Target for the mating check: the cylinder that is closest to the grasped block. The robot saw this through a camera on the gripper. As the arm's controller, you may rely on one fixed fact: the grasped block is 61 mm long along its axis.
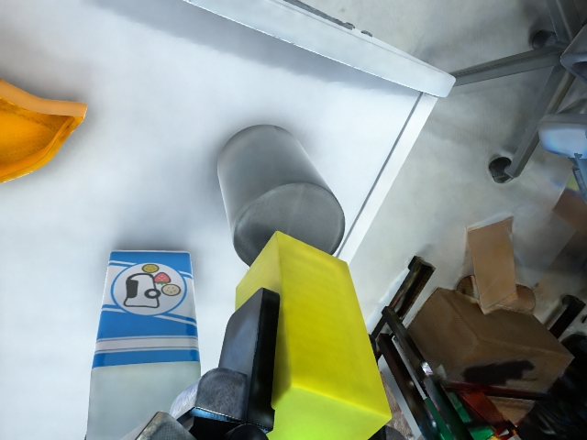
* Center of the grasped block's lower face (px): (290, 274)
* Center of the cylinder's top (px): (290, 233)
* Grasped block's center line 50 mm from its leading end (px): (306, 397)
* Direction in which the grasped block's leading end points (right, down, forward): [-0.09, -0.55, 0.83]
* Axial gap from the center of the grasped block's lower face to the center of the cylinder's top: 16.4 mm
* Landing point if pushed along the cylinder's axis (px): (281, 248)
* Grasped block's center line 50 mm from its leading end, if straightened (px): (334, 389)
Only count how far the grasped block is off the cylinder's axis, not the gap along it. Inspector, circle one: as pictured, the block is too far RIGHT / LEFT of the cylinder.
Left
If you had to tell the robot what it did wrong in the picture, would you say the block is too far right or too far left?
I'd say it's too far left.
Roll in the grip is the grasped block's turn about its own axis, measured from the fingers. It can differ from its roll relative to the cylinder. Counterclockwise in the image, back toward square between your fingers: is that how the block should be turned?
No
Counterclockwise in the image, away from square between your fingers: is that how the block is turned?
Yes
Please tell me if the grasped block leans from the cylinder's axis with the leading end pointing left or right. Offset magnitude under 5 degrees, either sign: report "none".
Right
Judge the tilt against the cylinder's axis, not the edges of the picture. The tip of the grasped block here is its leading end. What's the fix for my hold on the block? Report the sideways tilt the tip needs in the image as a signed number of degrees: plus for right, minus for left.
-9°
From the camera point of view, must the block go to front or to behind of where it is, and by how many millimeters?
To front, 4.9 mm
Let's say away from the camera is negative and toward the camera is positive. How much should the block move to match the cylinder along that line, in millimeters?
+4.9 mm
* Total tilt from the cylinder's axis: 9 degrees
